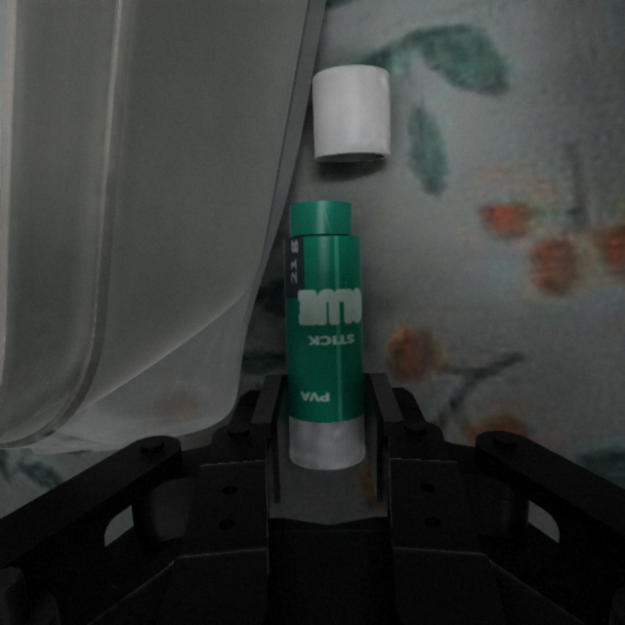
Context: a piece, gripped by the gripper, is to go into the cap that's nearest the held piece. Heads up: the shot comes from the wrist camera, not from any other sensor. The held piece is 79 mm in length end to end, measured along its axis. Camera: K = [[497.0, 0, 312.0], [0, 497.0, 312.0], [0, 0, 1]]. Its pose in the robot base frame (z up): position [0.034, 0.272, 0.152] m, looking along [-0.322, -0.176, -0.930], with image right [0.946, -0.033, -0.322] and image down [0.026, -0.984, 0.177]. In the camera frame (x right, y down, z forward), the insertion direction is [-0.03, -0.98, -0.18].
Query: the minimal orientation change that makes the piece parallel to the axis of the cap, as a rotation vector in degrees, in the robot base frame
[6, 0, -2]

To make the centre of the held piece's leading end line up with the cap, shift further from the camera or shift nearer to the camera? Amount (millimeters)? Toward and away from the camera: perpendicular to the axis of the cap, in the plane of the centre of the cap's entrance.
Hard to tell from this view: probably between 7.0 mm further and 18.0 mm further. A closer look or another angle would help.

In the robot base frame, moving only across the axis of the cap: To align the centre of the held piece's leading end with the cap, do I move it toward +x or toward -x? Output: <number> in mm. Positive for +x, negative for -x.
7.2

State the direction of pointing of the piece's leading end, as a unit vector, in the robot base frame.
[-0.03, 0.99, -0.11]

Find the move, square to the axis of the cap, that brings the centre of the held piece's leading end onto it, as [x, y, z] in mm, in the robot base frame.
[7.2, 0.0, -12.3]

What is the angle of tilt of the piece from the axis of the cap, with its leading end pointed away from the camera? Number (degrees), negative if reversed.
7

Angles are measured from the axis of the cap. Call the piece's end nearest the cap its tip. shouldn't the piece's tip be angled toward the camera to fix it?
yes
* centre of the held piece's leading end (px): (320, 205)
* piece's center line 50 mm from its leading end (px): (324, 365)
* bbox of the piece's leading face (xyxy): [289, 200, 352, 209]
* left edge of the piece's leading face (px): (289, 206)
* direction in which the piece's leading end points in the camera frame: [-0.03, -1.00, -0.06]
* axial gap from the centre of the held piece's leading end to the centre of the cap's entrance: 14.9 mm
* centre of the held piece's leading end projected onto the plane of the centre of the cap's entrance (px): (319, 155)
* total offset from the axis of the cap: 14.2 mm
